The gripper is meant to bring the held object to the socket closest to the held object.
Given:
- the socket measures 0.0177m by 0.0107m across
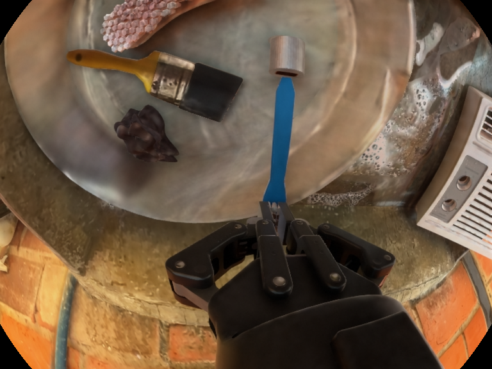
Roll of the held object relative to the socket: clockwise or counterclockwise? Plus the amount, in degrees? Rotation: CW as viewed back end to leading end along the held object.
9° counterclockwise
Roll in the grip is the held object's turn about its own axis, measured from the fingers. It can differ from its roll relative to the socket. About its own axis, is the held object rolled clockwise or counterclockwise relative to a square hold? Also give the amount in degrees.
10° counterclockwise
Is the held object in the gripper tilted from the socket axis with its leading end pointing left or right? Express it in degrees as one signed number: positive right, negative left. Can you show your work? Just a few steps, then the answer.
Leading end at (286, 77)
50 mm back along its center line: (281, 136)
If it were straight, that would be at (281, 136)
The difference has a component of 0.1 px left
At about 1.2 px/mm, that's 0.1 / 1.2 = 0.1 mm
Its back end leans asin(0.1 / 50) = 0° that way
So: 0
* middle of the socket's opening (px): (286, 73)
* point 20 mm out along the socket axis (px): (285, 96)
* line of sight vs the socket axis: 74°
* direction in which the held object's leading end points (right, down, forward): [0.06, -0.95, -0.32]
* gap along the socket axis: 4.6 mm
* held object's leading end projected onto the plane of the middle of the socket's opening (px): (286, 72)
